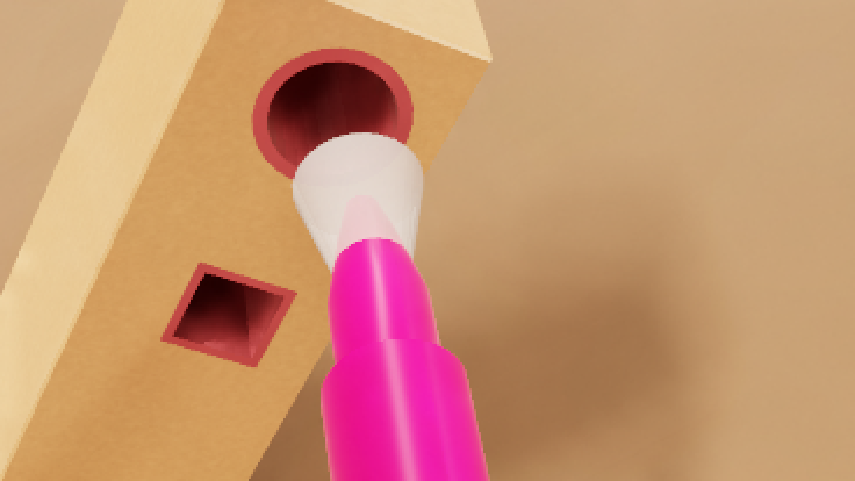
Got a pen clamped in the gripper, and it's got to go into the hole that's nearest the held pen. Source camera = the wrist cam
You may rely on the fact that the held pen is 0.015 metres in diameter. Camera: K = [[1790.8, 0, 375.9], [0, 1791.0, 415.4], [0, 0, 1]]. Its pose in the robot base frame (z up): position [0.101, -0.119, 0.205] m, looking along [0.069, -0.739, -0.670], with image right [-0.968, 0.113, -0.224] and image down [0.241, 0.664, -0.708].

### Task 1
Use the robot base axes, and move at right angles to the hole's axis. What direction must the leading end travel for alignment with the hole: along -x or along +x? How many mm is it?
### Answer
1.6 mm +x
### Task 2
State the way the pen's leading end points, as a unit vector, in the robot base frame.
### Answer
[-0.01, -1.00, 0.07]
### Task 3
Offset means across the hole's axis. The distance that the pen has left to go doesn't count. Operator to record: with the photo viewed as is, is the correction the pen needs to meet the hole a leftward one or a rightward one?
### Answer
Leftward
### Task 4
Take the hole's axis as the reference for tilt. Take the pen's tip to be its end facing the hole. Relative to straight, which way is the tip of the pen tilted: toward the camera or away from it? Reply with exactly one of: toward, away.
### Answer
toward
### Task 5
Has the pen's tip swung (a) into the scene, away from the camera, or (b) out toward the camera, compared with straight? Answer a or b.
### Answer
b
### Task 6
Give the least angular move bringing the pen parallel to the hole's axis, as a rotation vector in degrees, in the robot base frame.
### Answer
[4, 0, 1]
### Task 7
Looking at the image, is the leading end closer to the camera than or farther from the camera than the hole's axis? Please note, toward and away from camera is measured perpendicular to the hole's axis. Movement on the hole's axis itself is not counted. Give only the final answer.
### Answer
Closer
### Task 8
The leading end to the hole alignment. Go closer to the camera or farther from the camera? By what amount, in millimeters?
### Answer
0.9 mm farther
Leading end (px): (356, 175)
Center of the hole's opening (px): (332, 119)
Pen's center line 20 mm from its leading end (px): (376, 292)
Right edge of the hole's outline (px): (398, 107)
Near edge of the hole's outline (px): (322, 62)
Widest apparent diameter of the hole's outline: 132 px
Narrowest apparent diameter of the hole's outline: 112 px
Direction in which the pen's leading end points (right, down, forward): [-0.12, -0.72, 0.69]
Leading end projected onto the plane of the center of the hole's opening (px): (344, 110)
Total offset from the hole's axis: 1.8 mm
